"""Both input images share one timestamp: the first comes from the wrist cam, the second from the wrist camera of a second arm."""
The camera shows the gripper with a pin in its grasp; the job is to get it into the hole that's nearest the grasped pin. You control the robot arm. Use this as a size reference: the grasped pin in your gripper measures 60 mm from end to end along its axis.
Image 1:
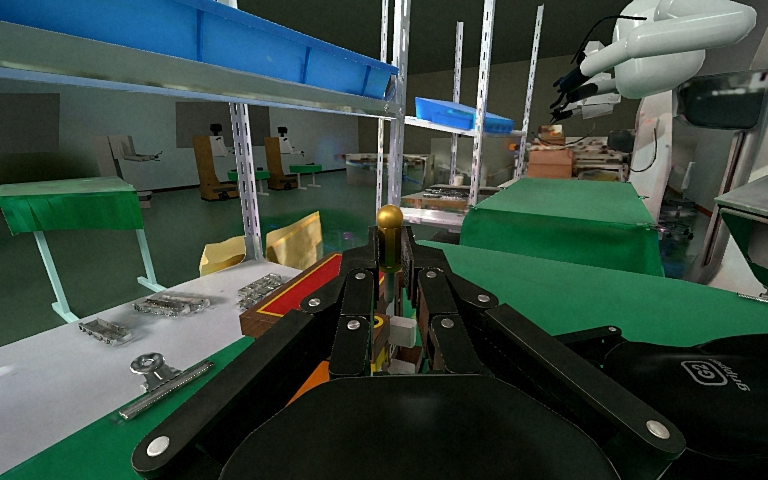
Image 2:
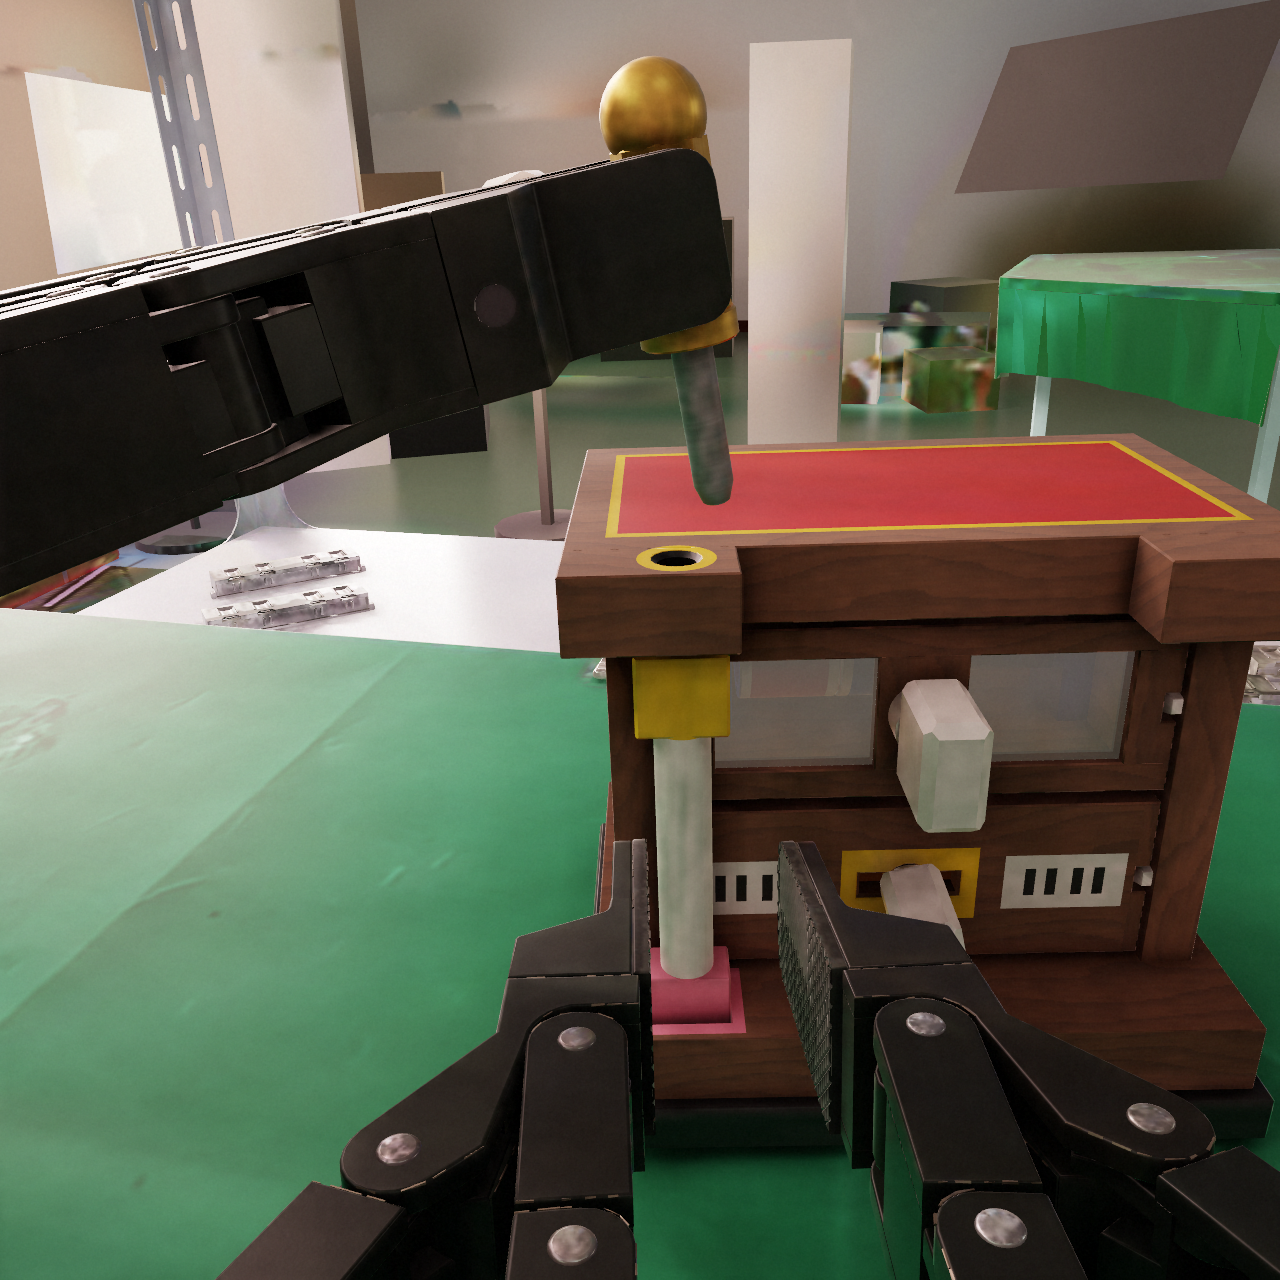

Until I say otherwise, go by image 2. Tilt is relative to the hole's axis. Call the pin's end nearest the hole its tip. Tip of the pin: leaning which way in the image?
Right
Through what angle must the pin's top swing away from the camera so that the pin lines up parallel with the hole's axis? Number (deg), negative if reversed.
3.3
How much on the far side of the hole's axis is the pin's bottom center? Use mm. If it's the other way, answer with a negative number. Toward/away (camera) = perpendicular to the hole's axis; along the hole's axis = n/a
-8.3
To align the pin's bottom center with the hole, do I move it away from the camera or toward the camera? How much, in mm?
Away, 8.3 mm
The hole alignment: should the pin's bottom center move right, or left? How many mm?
Left, 6.4 mm
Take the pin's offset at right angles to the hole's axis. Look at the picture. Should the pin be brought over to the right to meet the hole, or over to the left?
left
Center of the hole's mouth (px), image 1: (372, 321)
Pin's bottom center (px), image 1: (388, 301)
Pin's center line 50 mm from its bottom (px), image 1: (389, 223)
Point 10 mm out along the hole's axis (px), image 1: (371, 306)
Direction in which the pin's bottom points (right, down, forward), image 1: [0.00, 0.89, 0.45]
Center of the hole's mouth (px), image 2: (676, 557)
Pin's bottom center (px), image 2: (716, 501)
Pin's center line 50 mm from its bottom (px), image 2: (657, 141)
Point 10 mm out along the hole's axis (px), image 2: (675, 497)
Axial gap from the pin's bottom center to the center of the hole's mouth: 11.6 mm
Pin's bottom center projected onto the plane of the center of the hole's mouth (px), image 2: (717, 574)
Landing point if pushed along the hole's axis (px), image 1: (388, 318)
